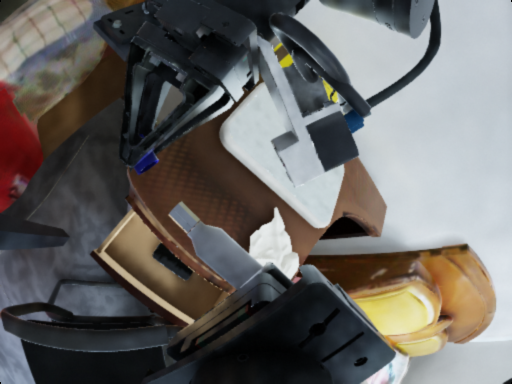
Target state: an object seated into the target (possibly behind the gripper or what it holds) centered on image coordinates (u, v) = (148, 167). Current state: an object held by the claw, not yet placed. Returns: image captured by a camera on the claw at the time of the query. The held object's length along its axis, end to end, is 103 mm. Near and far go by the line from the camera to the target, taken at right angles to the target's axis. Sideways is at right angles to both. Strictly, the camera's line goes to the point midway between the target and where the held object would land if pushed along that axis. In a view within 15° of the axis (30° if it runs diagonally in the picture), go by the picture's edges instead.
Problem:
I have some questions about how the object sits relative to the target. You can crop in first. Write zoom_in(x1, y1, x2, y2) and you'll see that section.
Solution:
zoom_in(100, 120, 260, 280)
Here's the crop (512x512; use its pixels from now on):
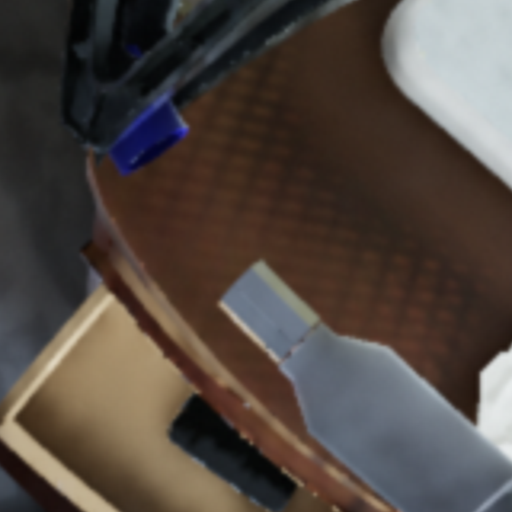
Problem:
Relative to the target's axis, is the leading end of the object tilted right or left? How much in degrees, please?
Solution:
9.8 degrees left
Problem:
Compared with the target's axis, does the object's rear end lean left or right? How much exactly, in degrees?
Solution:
9.8 degrees right
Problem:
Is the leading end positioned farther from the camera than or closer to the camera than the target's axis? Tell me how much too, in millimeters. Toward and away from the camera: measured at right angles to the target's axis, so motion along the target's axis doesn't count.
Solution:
Hard to tell from this view: probably between 8.0 mm closer and 11.0 mm farther. A closer look or another angle would help.
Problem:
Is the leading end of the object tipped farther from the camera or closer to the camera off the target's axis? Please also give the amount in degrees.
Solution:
10.1 degrees farther
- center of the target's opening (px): [154, 151]
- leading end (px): [240, 282]
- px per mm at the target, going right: 4.6
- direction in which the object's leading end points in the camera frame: [-0.71, -0.70, -0.10]
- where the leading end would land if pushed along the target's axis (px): [153, 152]
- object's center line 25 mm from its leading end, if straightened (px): [306, 373]
